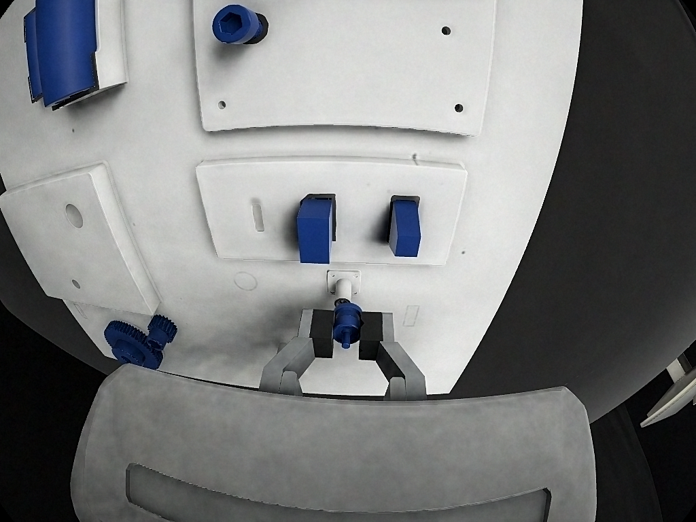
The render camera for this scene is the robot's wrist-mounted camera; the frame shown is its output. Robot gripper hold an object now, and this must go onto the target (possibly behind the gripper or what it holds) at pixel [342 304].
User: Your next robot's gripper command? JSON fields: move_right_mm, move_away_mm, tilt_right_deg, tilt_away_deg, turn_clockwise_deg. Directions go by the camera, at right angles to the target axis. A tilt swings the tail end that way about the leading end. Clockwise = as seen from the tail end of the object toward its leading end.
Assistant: {"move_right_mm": -2.9, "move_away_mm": 0.2, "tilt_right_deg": 1, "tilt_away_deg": 7, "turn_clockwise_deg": 0}
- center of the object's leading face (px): (347, 313)
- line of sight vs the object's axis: 41°
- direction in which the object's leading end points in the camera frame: [0.04, -0.51, 0.86]
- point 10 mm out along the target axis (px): (341, 319)
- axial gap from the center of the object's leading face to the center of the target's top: 5.9 mm
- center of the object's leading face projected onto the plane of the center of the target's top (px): (348, 304)
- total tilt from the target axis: 7°
